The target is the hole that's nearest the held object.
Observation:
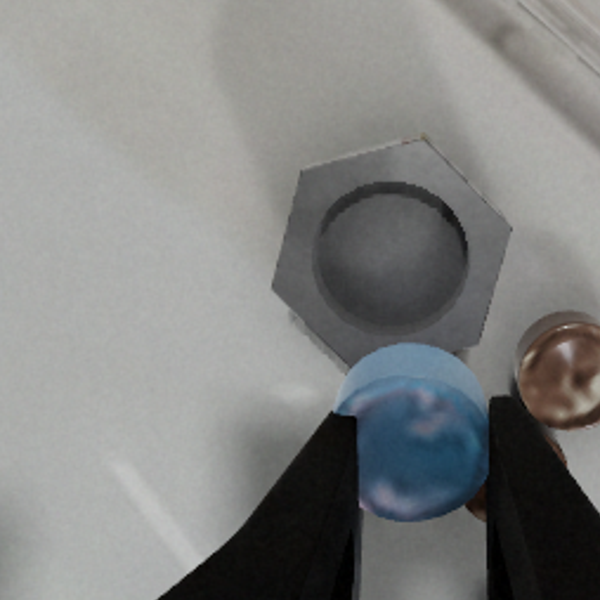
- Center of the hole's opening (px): (390, 259)
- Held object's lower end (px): (411, 411)
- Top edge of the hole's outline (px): (389, 180)
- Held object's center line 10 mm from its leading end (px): (409, 446)
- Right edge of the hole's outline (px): (469, 259)
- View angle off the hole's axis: 9 degrees
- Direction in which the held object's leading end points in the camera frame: [-0.05, -0.19, 0.98]
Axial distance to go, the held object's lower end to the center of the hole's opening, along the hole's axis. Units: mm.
Can't tell exactly from nearly end-on: probably 14 to 29 mm. A side view would help.
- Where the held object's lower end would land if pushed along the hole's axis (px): (413, 365)
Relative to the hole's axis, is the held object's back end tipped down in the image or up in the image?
Down
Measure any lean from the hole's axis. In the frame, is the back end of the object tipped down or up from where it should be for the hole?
down
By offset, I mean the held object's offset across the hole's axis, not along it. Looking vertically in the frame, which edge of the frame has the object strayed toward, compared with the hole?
The bottom edge
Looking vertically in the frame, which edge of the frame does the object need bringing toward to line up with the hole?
The top edge
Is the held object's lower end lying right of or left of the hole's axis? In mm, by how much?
3.2 mm right
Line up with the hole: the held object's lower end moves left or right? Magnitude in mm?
3.2 mm left
